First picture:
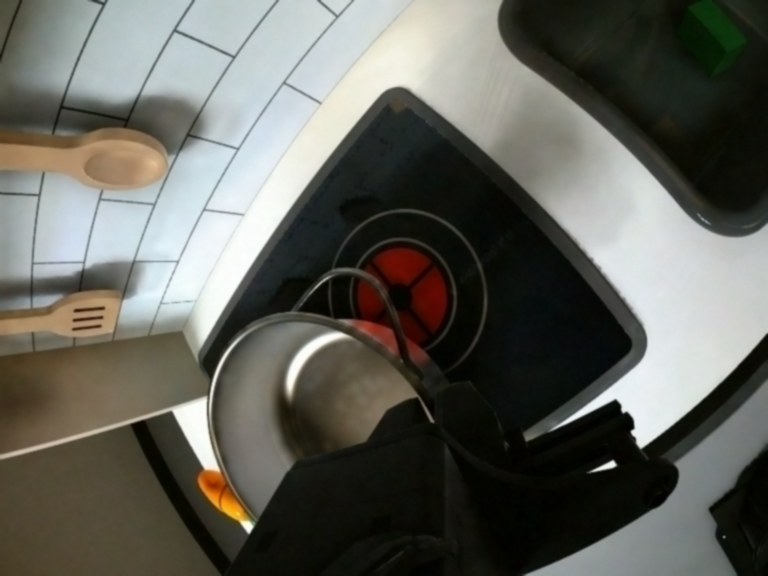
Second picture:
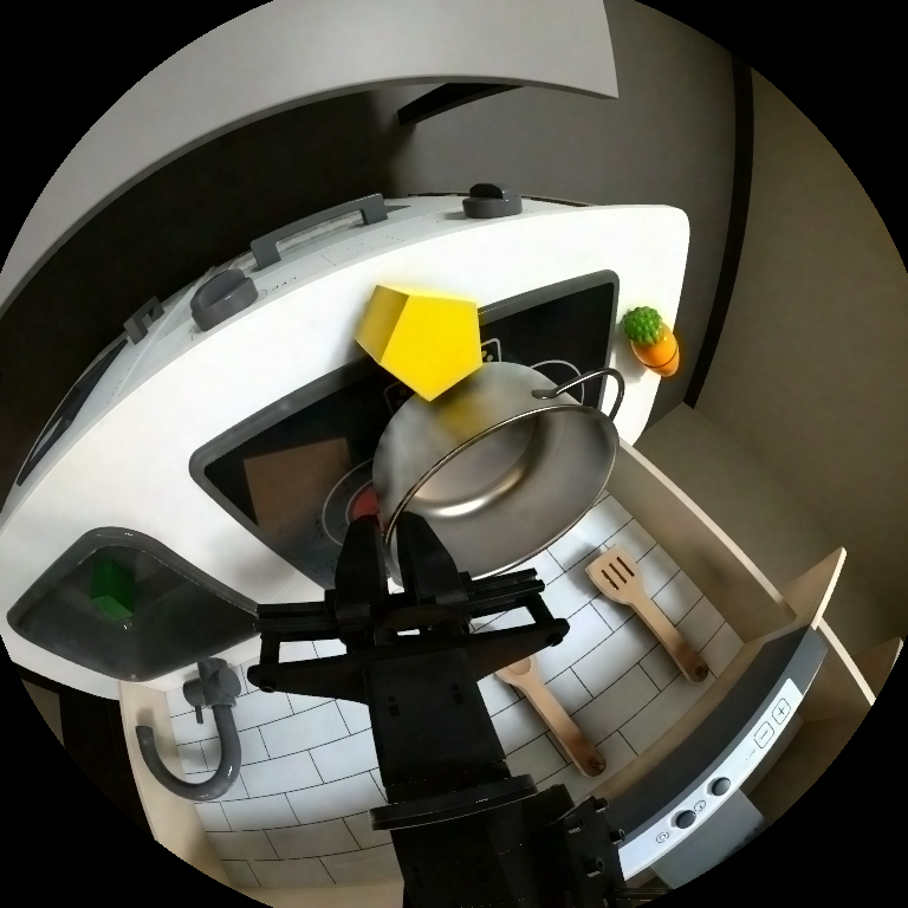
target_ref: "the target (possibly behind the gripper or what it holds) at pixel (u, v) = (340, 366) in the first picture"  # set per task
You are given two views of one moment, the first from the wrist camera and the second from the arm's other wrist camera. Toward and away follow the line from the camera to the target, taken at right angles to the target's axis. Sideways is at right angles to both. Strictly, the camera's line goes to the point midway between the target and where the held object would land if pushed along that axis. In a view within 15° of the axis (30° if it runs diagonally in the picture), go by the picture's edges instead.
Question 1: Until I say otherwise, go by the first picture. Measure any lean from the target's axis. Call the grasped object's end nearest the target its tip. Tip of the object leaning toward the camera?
No
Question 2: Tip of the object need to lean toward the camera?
Yes
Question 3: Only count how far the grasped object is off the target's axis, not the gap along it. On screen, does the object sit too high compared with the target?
No
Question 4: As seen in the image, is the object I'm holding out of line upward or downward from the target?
downward
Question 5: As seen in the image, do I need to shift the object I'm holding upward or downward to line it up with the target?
upward
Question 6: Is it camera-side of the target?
Yes.
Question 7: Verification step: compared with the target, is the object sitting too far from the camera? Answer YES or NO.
NO
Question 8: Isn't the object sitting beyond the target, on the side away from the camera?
No
